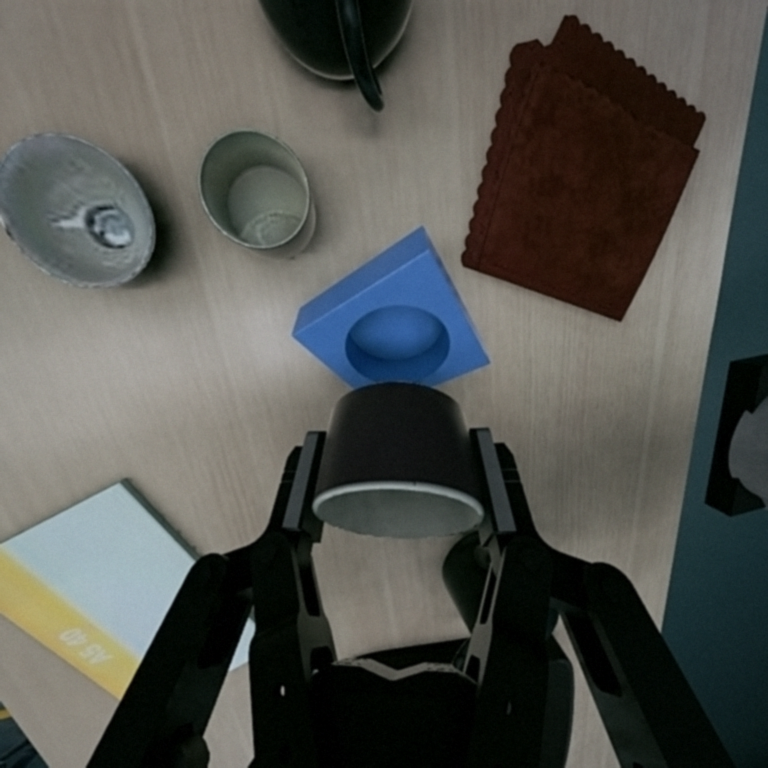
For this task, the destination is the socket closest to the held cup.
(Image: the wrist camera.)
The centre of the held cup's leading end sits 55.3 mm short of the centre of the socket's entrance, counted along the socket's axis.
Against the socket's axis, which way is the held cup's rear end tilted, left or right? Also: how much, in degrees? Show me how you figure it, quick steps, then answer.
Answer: Leading end at (397, 420)
30 mm back along its center line: (395, 488)
If it were straight, that would be at (400, 488)
The difference has a component of 4.8 px left
At about 2.7 px/mm, that's 4.8 / 2.7 = 1.8 mm
Its rear end leans asin(1.8 / 30) = 3° that way, so its leading end points right
Final answer: Left, 3°
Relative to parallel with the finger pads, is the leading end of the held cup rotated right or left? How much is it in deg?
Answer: Right, 1°
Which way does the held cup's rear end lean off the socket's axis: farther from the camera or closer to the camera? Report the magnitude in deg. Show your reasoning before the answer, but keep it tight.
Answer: If it were straight, the held cup would be seen about 56° from end-on
It's seen about 57° from end-on
Its rear end leans 57 - 56 = 1° farther from the camera, so its leading end points closer to the camera
Final answer: Farther, 1°
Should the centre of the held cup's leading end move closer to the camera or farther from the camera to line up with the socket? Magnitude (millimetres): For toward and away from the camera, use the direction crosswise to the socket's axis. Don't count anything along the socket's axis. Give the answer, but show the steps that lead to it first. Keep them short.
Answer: Leading end at (397, 420), socket at (397, 350)
Gap along the axis ≈ 55.3 mm
Pushed straight in, it lands at (393, 338)
Its miss has a component of 12.1 px closer to the camera
Scale that way ≈ 1.31 px/mm
Offset = 12.1 / 1.31 = 9.2 mm
Final answer: Farther, 9.2 mm
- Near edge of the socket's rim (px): (395, 305)
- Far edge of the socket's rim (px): (399, 384)
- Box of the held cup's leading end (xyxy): [334, 378, 462, 450]
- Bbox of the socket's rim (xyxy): [345, 305, 449, 384]
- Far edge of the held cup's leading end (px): (399, 450)
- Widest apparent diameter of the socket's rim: 105 px
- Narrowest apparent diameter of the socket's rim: 79 px
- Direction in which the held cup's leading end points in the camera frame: [0.05, -0.76, 0.65]
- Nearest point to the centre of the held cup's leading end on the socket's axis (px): (402, 431)
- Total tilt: 3°
